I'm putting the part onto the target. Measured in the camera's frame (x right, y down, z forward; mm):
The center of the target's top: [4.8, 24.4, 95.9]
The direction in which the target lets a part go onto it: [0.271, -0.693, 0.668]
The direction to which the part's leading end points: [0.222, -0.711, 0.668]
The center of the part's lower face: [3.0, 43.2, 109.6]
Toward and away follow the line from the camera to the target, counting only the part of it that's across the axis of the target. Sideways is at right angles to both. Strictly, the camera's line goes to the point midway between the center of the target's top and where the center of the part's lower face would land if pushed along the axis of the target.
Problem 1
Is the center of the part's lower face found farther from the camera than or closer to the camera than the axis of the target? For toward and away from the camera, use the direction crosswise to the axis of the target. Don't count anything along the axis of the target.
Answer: Farther
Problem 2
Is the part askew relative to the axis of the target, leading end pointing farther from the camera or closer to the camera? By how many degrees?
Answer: Closer, 0.5°
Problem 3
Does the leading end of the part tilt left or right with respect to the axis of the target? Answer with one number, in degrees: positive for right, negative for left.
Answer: -3.0
